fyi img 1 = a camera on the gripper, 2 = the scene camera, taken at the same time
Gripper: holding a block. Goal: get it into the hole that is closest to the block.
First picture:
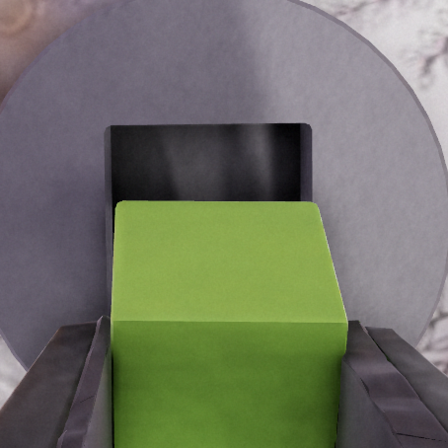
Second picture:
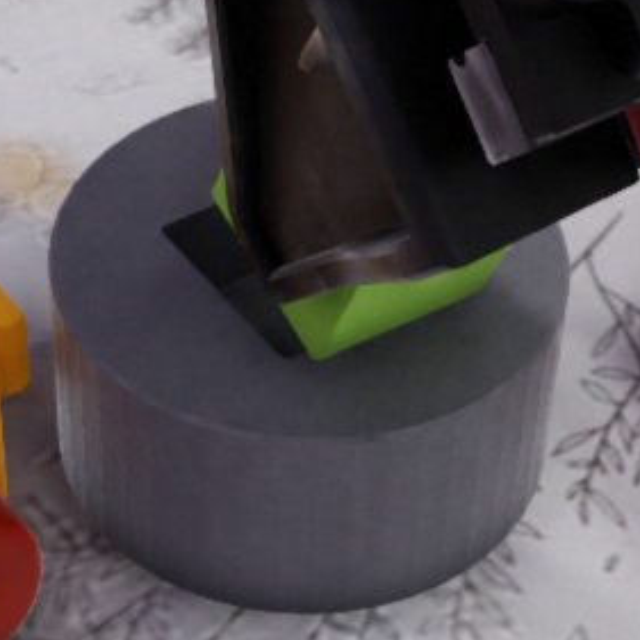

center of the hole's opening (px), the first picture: (208, 226)
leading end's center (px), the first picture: (213, 281)
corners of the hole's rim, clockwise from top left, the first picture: (103, 125), (312, 122), (312, 326), (107, 327)
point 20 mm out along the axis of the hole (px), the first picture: (212, 259)
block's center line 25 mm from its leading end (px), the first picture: (225, 413)
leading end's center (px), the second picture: (346, 243)
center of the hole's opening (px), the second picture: (313, 251)
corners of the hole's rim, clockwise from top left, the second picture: (158, 228), (338, 151), (467, 274), (285, 360)
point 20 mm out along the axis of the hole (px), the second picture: (318, 127)
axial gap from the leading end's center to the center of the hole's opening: 6 mm
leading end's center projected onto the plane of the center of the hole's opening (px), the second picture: (344, 278)
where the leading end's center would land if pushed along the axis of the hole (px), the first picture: (212, 271)
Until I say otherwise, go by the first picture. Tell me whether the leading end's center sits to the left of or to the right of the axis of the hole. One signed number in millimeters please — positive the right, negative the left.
1
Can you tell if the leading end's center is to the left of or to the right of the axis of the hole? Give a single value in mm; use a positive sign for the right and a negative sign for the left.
1
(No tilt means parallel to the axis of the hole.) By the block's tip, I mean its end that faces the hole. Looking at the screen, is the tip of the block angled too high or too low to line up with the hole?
Too high
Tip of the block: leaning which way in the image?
Left
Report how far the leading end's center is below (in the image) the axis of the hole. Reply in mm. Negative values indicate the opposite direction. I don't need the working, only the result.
6
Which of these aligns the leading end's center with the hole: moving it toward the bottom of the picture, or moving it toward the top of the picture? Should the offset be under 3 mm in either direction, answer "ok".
up
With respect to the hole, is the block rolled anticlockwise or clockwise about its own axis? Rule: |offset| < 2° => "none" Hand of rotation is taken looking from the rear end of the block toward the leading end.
none
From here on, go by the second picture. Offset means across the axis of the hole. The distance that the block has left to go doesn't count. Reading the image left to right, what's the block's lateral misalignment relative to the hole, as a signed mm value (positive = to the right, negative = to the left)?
+4 mm
